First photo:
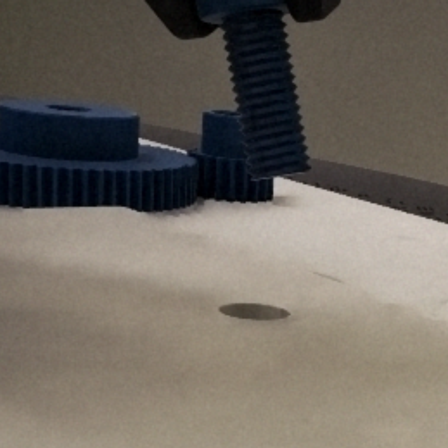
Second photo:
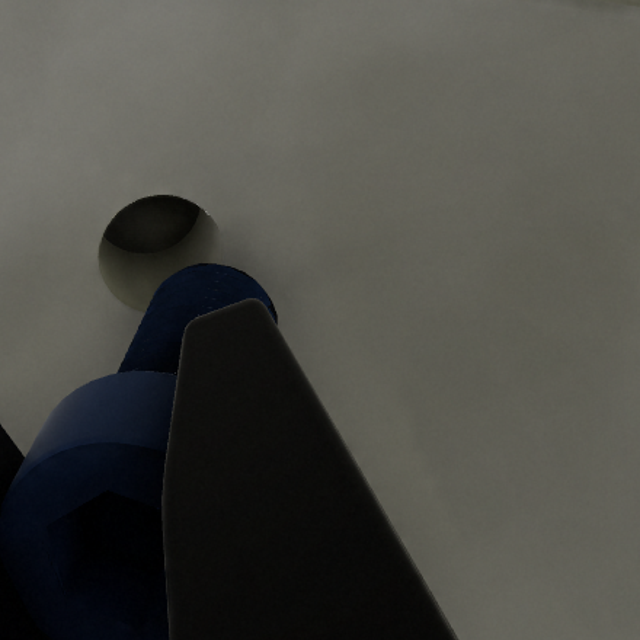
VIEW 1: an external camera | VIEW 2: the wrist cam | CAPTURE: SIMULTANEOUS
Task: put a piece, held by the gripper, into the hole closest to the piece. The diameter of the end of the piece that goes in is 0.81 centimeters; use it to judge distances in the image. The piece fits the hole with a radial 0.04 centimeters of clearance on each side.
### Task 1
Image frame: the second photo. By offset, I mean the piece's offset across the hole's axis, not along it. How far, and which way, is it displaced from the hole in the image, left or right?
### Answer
2.1 mm right
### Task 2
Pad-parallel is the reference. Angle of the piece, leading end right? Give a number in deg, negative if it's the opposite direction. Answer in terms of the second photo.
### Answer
2
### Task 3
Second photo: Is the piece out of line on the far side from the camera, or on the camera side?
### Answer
On the camera side, 1.2 mm.
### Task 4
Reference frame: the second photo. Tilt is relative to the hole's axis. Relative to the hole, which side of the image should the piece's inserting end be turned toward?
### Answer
Left
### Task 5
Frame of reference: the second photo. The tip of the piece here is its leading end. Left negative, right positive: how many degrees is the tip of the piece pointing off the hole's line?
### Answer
16°
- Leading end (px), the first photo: (280, 175)
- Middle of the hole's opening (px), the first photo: (254, 310)
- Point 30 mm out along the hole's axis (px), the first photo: (266, 77)
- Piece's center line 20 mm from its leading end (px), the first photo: (251, 15)
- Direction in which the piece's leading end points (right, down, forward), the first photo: [0.15, 0.97, 0.18]
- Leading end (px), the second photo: (213, 319)
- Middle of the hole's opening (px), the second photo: (161, 255)
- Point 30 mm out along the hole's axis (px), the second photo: (211, 427)
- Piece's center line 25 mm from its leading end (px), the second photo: (134, 526)
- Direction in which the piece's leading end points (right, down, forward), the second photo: [0.18, -0.33, 0.93]
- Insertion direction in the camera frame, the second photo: [-0.09, -0.27, 0.96]
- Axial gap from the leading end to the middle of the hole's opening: 17.9 mm
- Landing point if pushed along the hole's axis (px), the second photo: (183, 231)
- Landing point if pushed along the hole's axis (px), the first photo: (273, 311)
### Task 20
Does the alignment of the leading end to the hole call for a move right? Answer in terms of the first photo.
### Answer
No
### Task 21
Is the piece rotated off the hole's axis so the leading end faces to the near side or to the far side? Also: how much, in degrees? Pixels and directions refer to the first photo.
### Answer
Near side, 9°
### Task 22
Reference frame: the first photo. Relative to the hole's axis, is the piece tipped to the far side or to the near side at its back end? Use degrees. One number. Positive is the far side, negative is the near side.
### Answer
9
